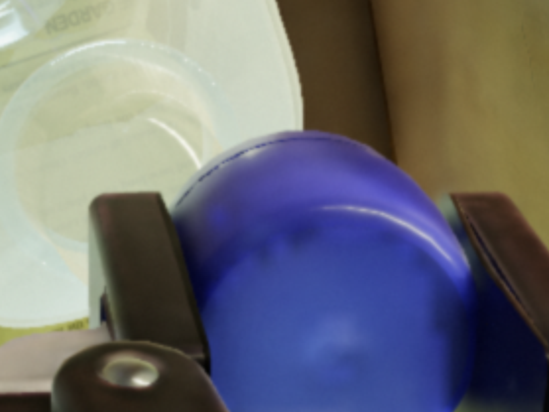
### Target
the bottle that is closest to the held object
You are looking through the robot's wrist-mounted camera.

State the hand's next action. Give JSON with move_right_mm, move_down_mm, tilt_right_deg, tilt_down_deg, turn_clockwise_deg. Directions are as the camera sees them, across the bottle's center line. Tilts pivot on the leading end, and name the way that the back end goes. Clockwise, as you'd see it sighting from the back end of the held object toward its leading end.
{"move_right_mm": -8.8, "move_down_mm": 4.1, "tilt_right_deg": 6, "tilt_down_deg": -3, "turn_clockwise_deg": 0}
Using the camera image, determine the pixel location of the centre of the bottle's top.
(147, 212)
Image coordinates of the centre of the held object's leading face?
(288, 258)
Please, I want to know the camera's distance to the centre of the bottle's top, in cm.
20.0 cm
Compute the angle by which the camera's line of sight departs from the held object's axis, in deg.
26°
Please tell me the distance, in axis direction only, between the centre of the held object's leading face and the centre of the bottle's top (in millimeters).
28.1 mm
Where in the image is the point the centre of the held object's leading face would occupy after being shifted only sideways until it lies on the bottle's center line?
(203, 299)
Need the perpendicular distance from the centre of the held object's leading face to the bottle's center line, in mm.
9.7 mm
